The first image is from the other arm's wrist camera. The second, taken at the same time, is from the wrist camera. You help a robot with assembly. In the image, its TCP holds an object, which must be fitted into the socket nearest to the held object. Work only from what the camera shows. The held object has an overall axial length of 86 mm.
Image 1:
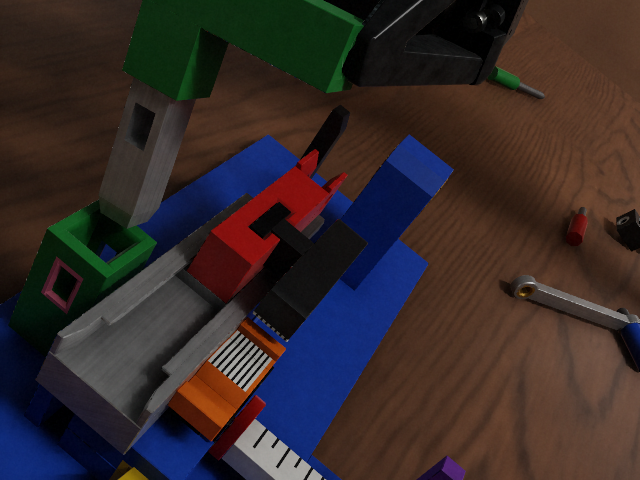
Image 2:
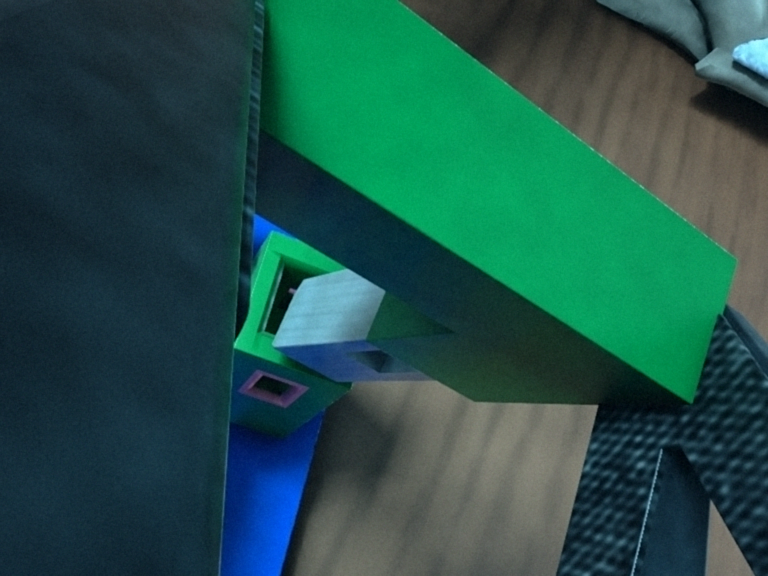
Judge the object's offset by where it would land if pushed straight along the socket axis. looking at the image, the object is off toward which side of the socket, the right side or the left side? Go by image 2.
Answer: the left side

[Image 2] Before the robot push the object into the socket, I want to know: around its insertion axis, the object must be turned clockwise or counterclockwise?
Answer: Counterclockwise

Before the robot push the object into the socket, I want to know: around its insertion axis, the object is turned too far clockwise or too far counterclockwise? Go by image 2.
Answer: Too far clockwise

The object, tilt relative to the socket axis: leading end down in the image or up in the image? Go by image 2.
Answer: Up

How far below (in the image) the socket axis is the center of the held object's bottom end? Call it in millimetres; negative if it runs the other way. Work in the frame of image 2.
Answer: +6.6

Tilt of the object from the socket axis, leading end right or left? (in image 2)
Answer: Left
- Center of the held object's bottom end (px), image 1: (124, 217)
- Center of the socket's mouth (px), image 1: (104, 235)
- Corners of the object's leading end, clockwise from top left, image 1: (98, 212), (121, 205), (149, 222), (126, 230)
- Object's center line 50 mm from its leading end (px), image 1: (170, 71)
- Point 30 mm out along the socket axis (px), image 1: (137, 167)
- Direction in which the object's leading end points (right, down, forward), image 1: [-0.38, 0.84, 0.39]
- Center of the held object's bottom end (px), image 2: (307, 332)
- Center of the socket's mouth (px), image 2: (311, 308)
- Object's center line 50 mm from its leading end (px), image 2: (459, 313)
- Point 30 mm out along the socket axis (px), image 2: (363, 250)
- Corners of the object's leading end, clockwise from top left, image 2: (293, 290), (344, 318), (320, 374), (268, 346)
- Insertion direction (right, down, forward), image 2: [-0.36, 0.34, 0.87]
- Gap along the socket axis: 4.7 mm
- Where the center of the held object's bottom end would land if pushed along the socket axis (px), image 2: (300, 339)
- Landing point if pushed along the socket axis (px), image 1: (119, 227)

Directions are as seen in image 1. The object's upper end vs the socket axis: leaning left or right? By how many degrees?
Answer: Left, 7°

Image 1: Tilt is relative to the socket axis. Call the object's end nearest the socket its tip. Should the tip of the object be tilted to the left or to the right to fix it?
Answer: The tip should be tilted to the left.

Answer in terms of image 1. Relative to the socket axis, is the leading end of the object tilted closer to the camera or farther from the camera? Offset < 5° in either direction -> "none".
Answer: Closer

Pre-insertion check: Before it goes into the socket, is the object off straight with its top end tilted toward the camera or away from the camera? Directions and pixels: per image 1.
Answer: Its top end is tilted 14° away from the camera.
